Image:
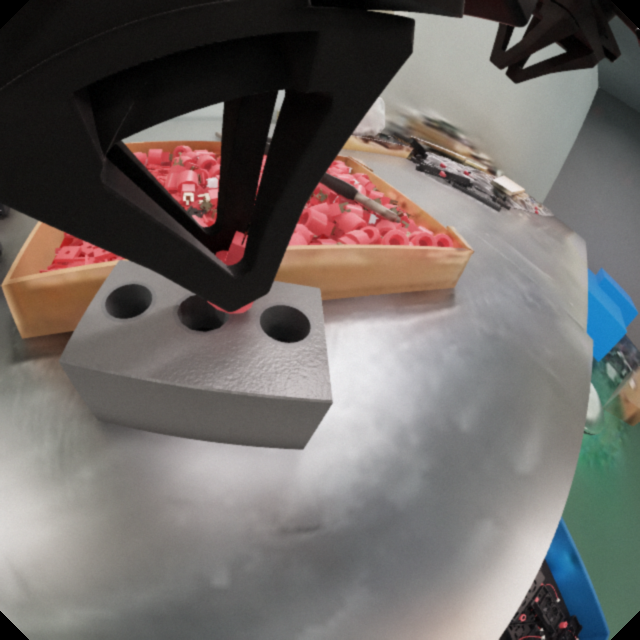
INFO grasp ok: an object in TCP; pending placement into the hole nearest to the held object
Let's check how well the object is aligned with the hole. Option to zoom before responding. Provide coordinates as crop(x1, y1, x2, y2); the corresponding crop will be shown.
crop(140, 230, 330, 420)
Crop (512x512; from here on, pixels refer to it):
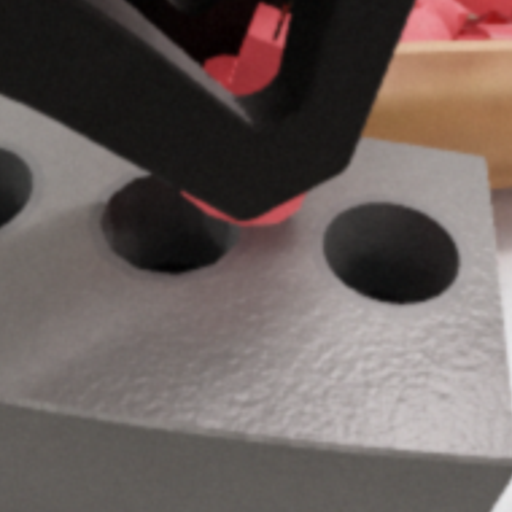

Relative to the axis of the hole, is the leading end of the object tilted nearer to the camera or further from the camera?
Nearer

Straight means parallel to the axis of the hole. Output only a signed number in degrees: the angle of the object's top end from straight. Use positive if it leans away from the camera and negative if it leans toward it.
6

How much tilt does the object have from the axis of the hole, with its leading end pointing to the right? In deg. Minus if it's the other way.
-14

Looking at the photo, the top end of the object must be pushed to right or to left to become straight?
left

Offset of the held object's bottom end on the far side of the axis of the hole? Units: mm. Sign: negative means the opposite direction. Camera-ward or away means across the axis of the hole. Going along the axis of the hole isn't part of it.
2

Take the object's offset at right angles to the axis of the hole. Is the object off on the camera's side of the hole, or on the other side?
the other side

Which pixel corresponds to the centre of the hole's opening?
(171, 219)

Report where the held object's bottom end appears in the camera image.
(234, 183)

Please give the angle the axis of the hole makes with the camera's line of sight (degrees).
46°

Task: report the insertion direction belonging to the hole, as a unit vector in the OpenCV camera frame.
[-0.26, 0.69, 0.67]

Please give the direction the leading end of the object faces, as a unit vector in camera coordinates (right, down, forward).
[-0.46, 0.74, 0.49]

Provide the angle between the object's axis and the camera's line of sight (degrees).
56°

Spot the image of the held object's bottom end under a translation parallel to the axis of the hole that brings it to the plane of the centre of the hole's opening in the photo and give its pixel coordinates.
(232, 207)
